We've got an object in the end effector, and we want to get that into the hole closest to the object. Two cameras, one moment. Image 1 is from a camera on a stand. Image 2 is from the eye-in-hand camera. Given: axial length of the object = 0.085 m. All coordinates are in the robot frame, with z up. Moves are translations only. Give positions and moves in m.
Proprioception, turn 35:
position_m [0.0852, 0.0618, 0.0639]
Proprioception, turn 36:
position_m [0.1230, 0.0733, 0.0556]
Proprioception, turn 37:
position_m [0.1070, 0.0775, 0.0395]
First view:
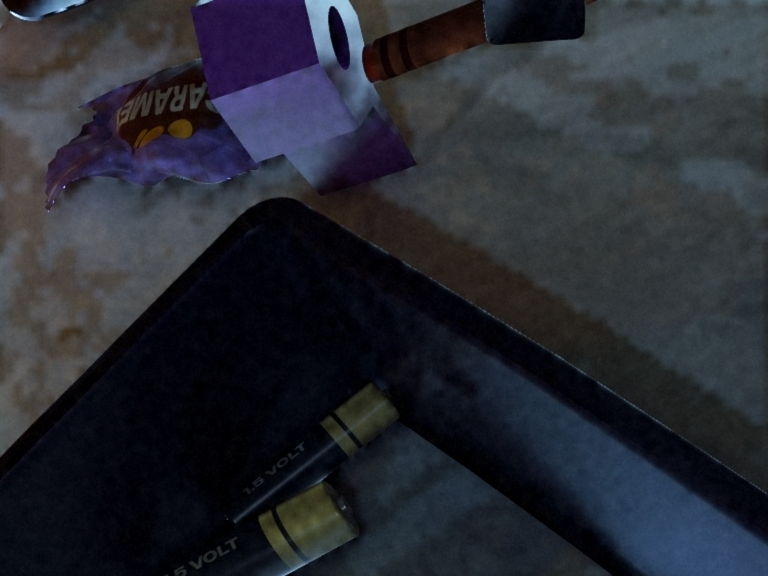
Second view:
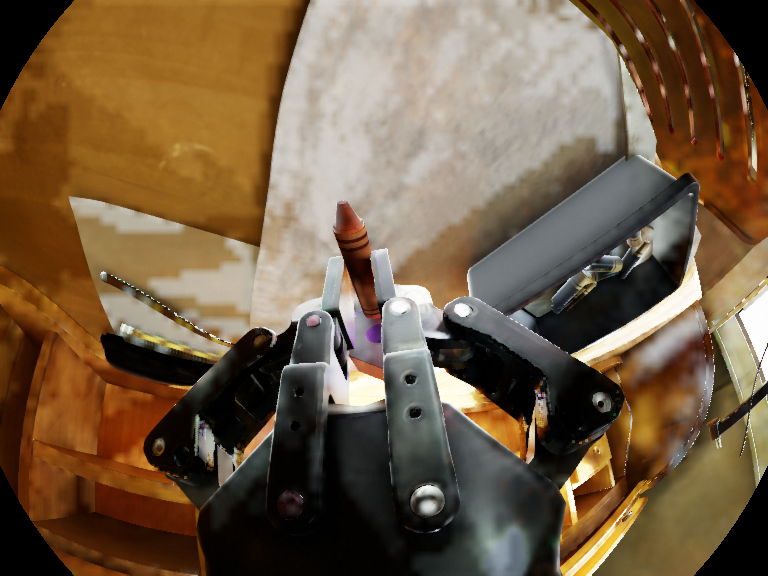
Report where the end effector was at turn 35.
[0.0852, 0.0618, 0.0639]
